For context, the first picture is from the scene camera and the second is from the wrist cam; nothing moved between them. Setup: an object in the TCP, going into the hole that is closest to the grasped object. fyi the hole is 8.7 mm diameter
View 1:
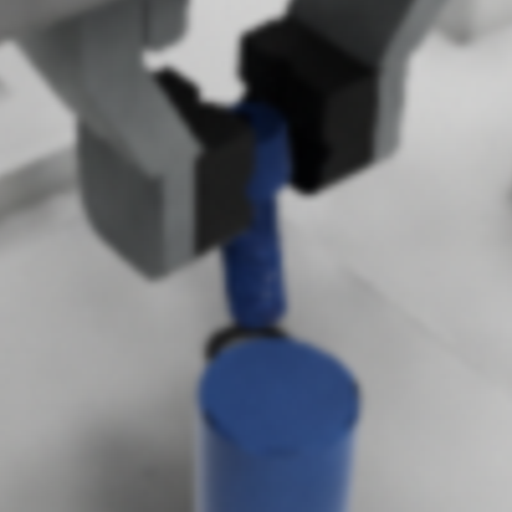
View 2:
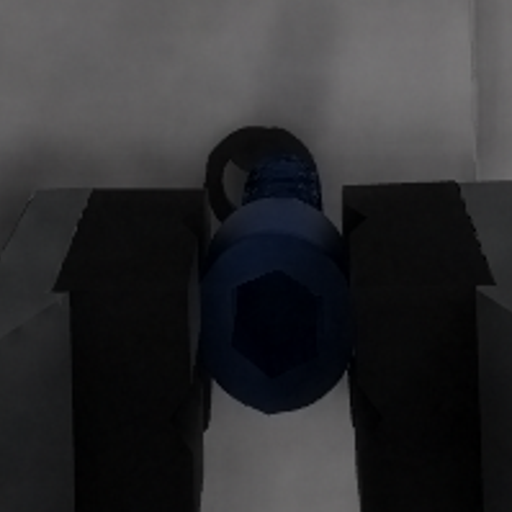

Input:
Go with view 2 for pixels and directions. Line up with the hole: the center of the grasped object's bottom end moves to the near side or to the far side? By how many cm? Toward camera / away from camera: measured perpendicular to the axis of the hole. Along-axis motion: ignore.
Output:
far side, 0.16 cm
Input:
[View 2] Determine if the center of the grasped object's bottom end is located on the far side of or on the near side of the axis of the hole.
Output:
near side
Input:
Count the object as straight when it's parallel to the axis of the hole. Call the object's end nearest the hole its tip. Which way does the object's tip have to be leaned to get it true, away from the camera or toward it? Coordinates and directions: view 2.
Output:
Toward
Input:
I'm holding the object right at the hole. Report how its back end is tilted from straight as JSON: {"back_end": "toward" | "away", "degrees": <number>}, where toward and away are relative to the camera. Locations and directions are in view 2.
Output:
{"back_end": "toward", "degrees": 11}
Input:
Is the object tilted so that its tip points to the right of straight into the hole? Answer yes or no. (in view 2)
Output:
yes
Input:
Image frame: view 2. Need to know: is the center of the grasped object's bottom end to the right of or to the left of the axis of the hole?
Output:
right
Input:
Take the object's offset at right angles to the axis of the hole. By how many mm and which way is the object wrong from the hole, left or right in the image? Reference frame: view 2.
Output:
2.2 mm right
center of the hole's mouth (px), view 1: (251, 353)
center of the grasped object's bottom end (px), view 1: (257, 311)
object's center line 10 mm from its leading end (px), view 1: (249, 249)
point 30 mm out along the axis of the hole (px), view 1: (265, 177)
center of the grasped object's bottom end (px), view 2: (282, 192)
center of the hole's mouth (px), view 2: (261, 181)
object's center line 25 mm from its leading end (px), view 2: (276, 298)
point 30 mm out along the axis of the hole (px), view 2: (268, 379)
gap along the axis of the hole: 0.54 cm
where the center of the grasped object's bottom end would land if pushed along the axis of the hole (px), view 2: (280, 166)
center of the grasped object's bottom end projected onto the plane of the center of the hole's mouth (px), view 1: (255, 340)
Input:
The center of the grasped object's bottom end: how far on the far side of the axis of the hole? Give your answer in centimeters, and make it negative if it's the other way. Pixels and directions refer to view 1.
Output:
0.27
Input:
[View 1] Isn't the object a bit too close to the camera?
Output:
No
